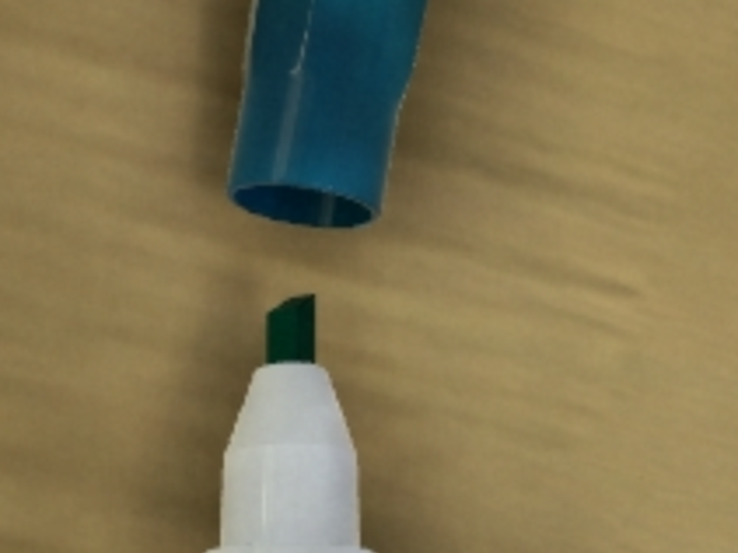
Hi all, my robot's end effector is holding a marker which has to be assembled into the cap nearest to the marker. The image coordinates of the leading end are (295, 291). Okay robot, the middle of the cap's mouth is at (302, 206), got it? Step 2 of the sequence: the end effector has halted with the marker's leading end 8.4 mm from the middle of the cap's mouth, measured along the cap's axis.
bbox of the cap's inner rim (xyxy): [233, 184, 372, 227]
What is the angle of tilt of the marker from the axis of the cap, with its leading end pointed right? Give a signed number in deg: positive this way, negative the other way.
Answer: -9
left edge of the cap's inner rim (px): (233, 196)
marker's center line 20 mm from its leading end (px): (293, 508)
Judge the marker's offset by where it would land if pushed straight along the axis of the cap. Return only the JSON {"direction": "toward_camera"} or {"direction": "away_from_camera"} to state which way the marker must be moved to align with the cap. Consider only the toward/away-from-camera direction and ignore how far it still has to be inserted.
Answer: {"direction": "away_from_camera"}
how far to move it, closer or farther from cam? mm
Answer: farther, 3 mm
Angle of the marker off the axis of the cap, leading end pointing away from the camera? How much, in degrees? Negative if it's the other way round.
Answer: 4
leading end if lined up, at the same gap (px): (286, 296)
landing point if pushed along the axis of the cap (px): (311, 200)
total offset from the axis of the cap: 3 mm
